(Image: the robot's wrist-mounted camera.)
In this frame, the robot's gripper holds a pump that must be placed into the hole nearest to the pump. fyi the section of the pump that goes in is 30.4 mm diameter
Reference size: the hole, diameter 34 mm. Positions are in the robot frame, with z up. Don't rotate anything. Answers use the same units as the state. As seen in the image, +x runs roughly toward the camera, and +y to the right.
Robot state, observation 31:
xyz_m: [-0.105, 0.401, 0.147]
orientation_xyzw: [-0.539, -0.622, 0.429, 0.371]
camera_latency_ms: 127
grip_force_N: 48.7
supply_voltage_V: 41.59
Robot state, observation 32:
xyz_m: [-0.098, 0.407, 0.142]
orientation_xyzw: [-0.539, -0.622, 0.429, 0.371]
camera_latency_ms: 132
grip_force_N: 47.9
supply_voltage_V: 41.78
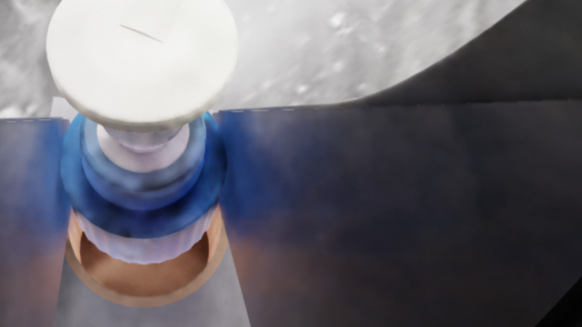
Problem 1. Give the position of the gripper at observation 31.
[-0.105, 0.401, 0.147]
